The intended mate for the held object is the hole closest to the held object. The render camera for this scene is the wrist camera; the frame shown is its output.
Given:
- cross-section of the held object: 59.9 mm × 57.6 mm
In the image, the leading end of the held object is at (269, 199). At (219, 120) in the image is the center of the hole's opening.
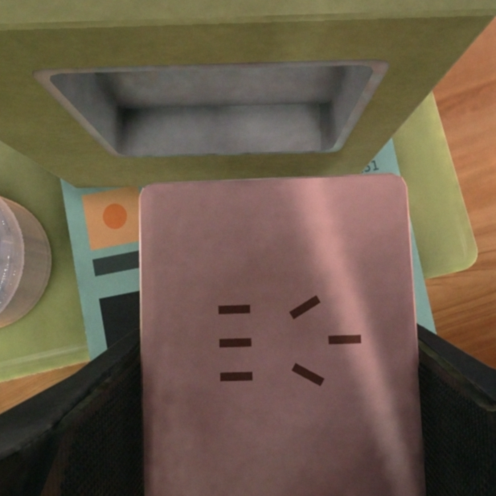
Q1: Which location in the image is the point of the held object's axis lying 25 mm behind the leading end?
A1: (273, 292)

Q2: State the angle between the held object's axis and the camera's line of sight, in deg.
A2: 79°

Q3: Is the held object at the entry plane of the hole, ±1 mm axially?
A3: no

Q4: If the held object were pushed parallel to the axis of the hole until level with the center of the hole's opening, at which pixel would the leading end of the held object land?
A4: (268, 135)

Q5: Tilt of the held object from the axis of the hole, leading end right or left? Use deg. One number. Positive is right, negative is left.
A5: -1

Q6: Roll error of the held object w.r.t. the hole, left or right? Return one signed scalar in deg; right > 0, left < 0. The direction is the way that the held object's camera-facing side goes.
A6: -1

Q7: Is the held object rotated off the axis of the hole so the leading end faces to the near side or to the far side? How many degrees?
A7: far side, 1°

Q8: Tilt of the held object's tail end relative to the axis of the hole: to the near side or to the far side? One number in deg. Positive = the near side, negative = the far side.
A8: 1

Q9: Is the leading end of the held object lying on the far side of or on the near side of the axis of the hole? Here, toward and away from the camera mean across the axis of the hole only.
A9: far side

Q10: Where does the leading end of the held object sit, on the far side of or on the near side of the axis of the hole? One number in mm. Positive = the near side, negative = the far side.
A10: -14

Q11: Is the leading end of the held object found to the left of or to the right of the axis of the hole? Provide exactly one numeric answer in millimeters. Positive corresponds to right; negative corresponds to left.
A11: 13
